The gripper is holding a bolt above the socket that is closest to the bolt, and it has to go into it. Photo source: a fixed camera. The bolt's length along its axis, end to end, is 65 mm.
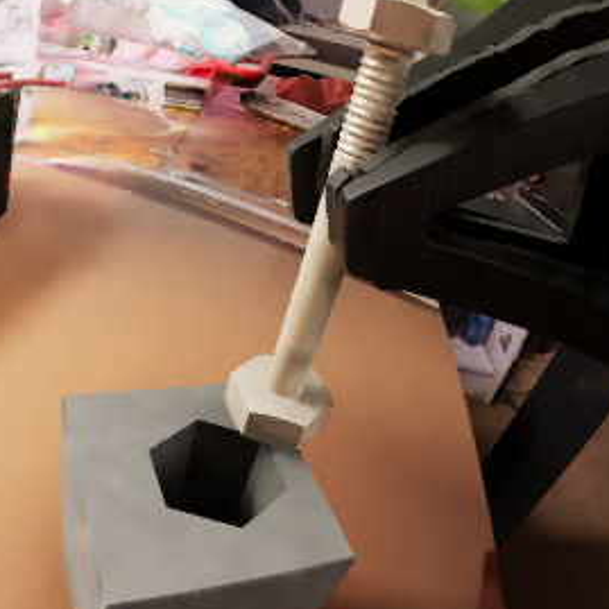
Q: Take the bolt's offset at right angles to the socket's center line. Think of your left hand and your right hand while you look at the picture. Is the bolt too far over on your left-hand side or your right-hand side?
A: It's too far over on the right-hand side.

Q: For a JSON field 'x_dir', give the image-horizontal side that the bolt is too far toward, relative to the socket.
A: right

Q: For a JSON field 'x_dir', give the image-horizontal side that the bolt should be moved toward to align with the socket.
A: left

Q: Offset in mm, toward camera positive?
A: -14.9 mm

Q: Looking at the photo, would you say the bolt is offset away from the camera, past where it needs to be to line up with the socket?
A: Yes
